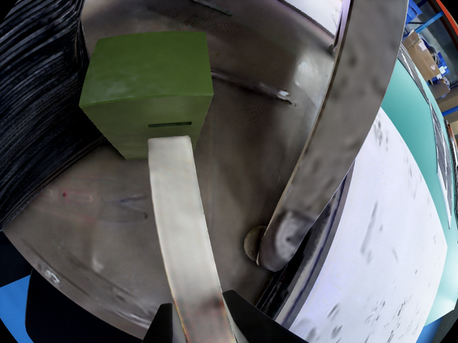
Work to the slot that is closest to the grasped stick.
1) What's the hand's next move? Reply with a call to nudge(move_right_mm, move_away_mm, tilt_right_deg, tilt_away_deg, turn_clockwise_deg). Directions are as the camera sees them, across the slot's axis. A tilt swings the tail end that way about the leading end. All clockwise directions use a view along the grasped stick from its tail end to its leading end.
nudge(0.8, 0.2, -2, 8, -5)
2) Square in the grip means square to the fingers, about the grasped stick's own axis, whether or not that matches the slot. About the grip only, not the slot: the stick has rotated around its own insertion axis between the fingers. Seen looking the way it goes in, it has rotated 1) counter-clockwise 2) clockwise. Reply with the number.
2
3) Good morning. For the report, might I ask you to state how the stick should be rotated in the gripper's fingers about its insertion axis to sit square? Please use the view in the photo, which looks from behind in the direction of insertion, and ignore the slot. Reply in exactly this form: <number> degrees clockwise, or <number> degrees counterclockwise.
8 degrees counterclockwise
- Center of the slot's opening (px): (169, 124)
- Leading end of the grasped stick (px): (168, 137)
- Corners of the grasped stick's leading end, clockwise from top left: (146, 138), (190, 134), (189, 137), (147, 141)
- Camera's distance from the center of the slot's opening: 8.1 cm
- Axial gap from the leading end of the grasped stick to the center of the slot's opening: 6.0 mm
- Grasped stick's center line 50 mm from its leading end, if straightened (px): (183, 262)
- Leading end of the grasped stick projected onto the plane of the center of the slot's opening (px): (167, 124)
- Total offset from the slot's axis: 0.8 mm
